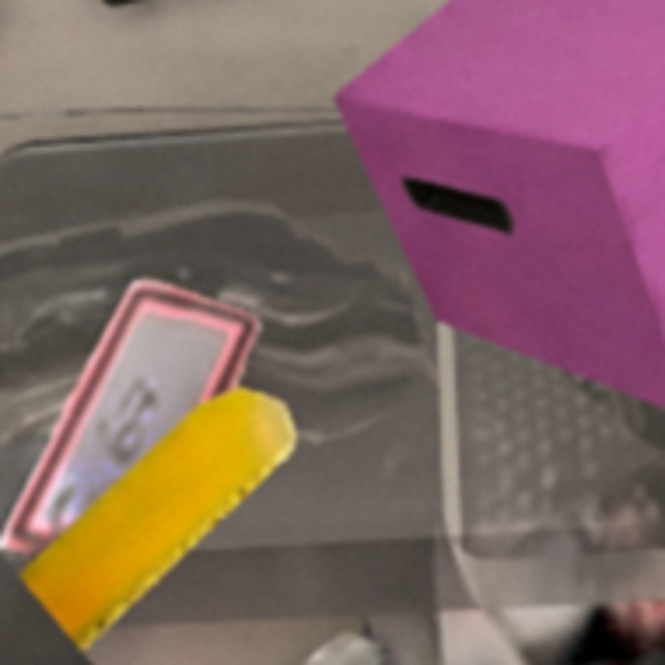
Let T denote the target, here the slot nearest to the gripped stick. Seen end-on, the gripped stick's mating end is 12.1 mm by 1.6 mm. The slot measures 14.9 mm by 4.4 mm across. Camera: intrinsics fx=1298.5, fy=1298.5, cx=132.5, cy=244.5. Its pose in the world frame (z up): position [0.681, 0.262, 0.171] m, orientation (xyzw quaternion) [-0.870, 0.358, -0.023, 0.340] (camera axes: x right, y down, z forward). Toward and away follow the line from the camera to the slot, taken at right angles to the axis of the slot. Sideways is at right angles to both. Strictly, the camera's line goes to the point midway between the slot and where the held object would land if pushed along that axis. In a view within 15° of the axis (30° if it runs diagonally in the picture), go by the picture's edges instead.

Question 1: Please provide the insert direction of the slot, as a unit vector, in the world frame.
[1.00, 0.00, 0.00]
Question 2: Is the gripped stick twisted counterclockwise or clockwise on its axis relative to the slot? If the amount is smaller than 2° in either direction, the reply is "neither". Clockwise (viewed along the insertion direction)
Clockwise
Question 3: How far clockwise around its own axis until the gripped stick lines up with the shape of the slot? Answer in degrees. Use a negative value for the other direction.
-15.5
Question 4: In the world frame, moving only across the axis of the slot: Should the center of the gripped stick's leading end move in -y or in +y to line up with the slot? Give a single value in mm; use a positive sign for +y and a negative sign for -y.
+1.0
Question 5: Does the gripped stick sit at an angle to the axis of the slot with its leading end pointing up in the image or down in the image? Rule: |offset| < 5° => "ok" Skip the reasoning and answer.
ok
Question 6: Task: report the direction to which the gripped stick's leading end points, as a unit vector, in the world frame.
[1.00, 0.01, 0.03]
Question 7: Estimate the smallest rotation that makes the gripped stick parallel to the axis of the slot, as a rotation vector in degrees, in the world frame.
[0, 2, 0]
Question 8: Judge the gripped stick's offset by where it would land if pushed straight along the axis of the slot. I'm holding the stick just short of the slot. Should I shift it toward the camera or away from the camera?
I should shift it toward the camera.
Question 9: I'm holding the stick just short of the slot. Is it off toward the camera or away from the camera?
It's off away from the camera.
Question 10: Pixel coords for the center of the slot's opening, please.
[456, 203]
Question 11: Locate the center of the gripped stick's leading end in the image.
[277, 398]
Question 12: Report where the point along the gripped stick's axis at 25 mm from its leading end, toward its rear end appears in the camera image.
[98, 565]
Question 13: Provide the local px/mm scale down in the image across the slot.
9.4
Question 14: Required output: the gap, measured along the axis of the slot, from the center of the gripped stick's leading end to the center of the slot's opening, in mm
28.6 mm
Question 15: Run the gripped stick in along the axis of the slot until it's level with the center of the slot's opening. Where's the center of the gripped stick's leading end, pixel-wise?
[463, 231]
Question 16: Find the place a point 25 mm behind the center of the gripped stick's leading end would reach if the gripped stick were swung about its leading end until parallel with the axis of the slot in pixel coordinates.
[96, 561]
